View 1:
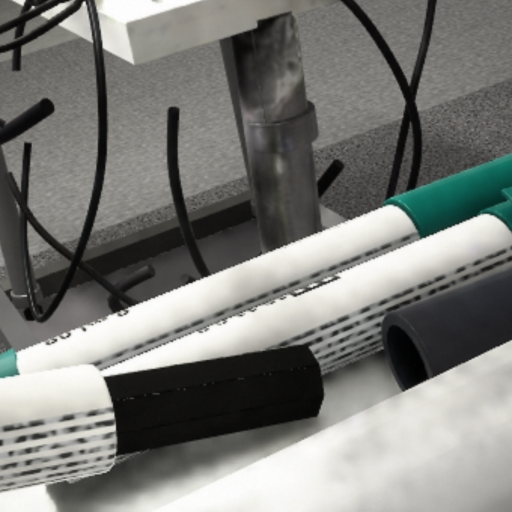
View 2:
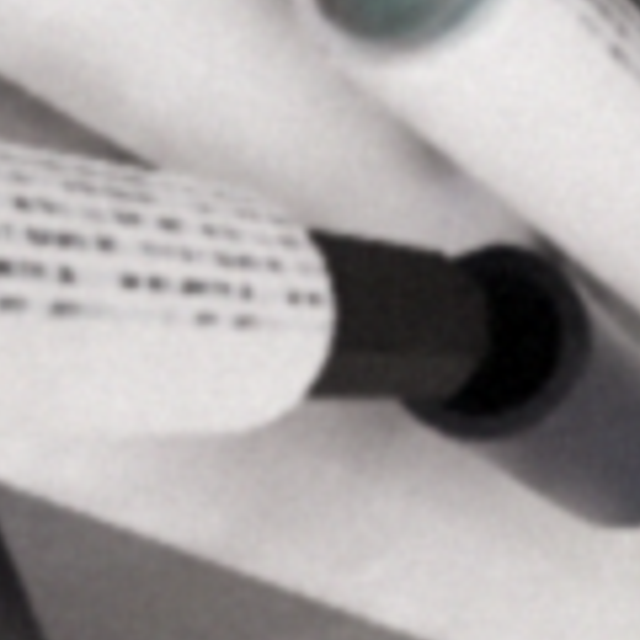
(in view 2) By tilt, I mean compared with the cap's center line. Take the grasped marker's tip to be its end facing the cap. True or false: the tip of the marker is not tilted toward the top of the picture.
False

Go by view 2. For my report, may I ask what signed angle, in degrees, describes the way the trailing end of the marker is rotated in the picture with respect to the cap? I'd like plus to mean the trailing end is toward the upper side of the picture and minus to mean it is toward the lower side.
-15°

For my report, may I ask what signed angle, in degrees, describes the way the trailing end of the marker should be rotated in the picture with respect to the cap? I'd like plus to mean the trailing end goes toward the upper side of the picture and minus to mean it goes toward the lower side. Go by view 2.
+15°

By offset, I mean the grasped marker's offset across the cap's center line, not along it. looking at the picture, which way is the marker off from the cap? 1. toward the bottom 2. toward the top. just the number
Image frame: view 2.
1
